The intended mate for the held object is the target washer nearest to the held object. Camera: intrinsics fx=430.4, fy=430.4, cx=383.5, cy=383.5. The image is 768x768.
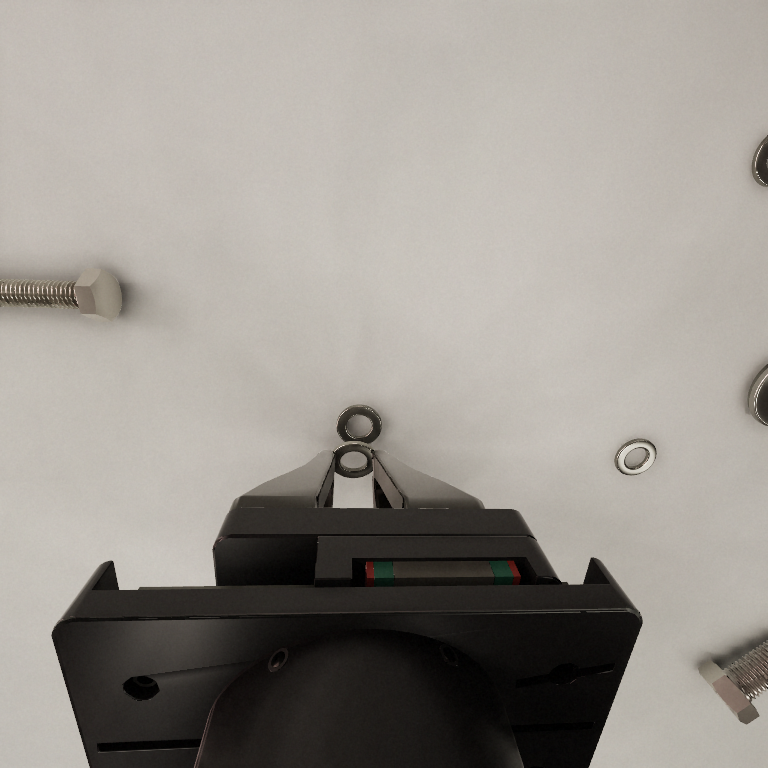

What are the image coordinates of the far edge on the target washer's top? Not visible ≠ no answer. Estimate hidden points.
(360, 446)

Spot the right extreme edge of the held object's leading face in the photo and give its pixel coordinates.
(377, 457)

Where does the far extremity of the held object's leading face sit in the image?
(354, 475)

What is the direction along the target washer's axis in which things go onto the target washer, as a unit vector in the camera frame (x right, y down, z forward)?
[-0.08, -0.38, 0.92]

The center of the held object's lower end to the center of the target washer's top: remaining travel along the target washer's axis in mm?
12 mm

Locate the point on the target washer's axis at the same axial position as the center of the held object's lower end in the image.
(360, 440)

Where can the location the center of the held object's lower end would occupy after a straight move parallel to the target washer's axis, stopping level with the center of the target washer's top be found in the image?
(353, 444)

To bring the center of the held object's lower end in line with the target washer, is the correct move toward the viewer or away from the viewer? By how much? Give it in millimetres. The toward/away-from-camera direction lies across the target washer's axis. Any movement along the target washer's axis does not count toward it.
Toward, 8 mm

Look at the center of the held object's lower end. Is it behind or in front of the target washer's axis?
Behind

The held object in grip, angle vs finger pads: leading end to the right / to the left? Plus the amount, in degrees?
Hard to tell from this view: somewhere between 35 deg left and 13 deg right. I'd look again from closer, or from another side.

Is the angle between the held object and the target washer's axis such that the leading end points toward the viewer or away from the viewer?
Toward

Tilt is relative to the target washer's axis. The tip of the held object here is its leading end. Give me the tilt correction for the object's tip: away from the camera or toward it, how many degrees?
Away from the camera, 12°

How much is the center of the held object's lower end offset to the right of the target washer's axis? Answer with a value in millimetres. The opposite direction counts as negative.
-3

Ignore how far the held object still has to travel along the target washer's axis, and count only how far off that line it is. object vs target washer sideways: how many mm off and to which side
3 mm, left
